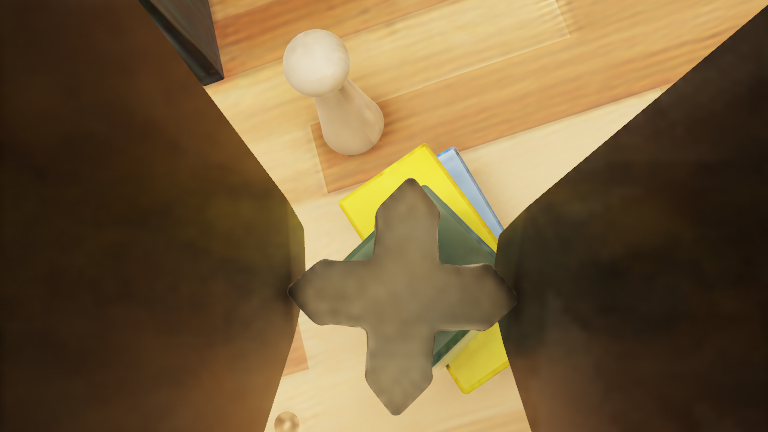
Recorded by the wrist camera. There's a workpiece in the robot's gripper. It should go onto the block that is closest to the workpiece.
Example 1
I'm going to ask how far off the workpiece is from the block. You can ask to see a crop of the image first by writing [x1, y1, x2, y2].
[210, 52, 590, 432]
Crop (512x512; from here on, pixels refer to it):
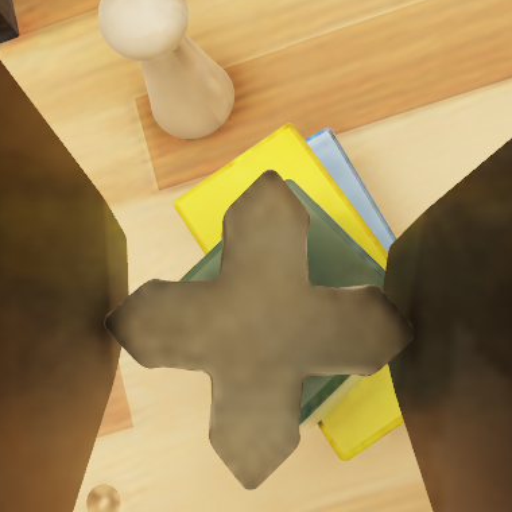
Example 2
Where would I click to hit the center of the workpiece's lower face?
(250, 321)
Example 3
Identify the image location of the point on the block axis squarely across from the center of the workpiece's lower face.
(273, 291)
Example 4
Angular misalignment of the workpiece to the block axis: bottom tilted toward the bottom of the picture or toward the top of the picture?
Up
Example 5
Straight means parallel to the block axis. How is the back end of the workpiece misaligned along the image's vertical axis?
Tilted down
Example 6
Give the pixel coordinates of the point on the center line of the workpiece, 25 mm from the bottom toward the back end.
(259, 326)
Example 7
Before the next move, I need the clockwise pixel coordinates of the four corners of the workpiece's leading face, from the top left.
(123, 318), (258, 195), (377, 323), (242, 451)
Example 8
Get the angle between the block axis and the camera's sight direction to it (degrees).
10°
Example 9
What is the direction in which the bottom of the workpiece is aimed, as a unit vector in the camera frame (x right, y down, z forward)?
[-0.02, 0.10, 0.99]
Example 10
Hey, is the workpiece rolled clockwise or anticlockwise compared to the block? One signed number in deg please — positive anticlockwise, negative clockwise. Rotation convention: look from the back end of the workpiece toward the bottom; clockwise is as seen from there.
-1
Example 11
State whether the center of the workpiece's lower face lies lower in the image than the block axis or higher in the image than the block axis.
Lower
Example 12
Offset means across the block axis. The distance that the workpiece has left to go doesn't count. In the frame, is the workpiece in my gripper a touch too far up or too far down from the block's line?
down
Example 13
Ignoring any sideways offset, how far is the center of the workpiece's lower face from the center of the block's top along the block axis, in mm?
Unclear from nearly end-on: about 6 to 19 mm. A side view would settle it.
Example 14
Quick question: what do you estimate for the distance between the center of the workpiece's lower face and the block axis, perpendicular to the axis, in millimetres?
5.0 mm
